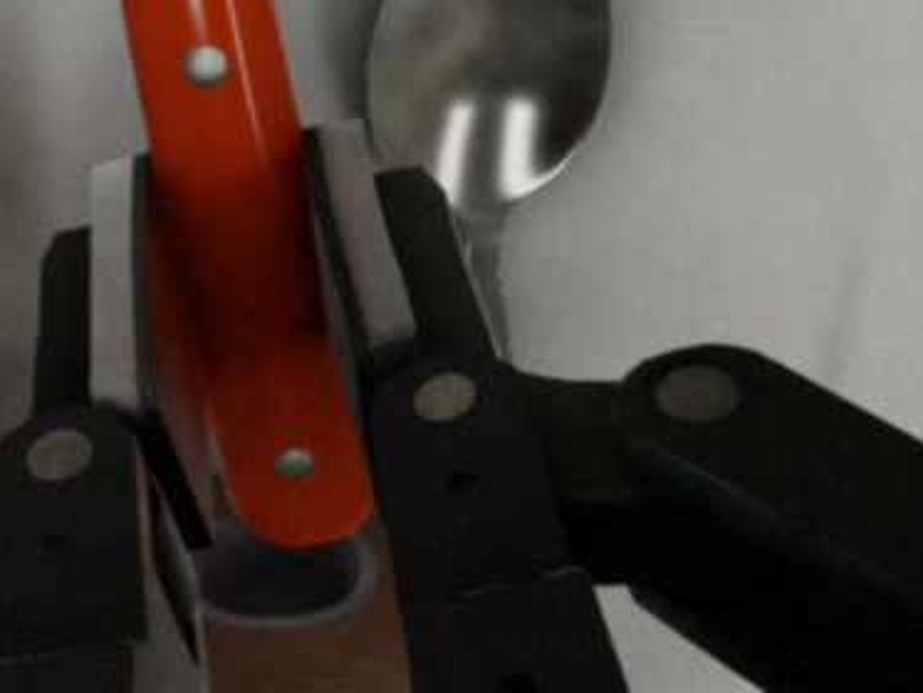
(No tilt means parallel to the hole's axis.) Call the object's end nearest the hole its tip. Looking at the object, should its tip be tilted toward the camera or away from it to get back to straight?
away

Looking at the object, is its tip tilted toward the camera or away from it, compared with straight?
toward

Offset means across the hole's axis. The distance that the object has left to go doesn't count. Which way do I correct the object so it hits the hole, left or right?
left

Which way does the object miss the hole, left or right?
right

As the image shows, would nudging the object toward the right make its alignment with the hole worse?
Yes

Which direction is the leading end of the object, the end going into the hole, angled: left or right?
right

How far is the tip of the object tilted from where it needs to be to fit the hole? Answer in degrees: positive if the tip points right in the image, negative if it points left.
+11°

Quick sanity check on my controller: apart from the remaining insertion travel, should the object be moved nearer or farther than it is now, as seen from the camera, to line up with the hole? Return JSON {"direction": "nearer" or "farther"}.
{"direction": "farther"}
